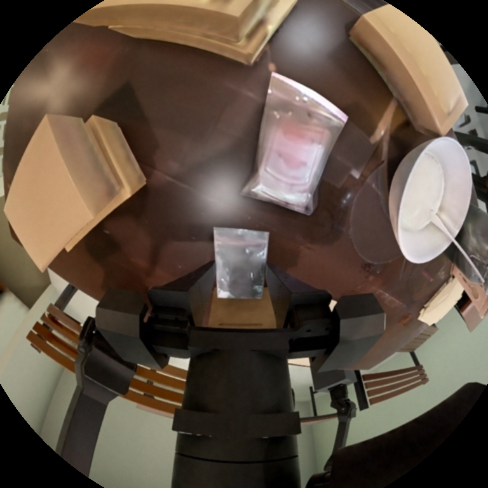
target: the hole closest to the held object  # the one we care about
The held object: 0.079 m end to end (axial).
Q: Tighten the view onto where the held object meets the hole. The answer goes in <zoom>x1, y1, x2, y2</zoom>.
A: <zoom>150, 180, 310, 340</zoom>
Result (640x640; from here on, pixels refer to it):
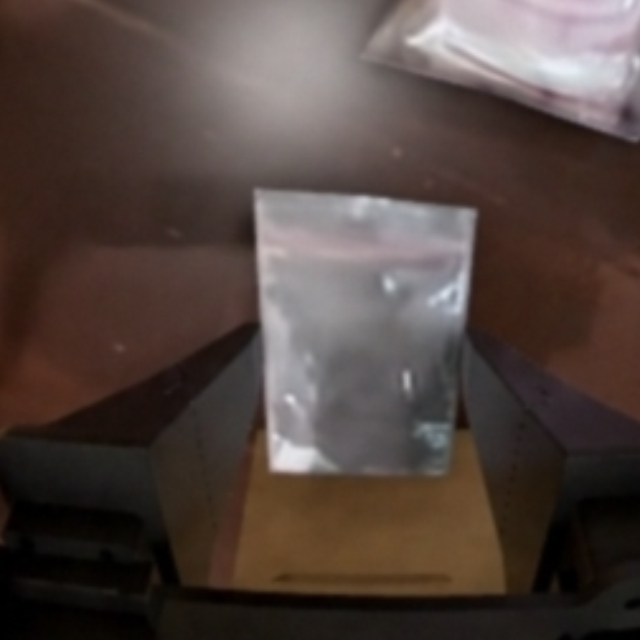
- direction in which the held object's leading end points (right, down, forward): [-0.01, 0.92, 0.40]
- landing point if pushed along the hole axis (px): [361, 534]
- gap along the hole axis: 26 mm
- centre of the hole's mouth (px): [362, 579]
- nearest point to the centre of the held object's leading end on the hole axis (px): [360, 522]

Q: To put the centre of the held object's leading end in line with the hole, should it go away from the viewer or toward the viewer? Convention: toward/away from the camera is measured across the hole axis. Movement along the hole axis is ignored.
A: toward

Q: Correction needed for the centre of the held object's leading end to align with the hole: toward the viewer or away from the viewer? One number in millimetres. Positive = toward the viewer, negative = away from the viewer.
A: 16

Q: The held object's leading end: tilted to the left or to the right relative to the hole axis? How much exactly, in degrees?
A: 1° left

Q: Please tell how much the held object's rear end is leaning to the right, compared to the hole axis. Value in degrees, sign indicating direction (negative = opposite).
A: 1

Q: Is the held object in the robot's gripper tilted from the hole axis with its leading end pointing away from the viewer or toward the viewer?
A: toward

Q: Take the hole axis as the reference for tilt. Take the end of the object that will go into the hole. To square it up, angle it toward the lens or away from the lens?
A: Away from the lens
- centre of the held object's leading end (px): [359, 474]
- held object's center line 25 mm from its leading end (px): [358, 397]
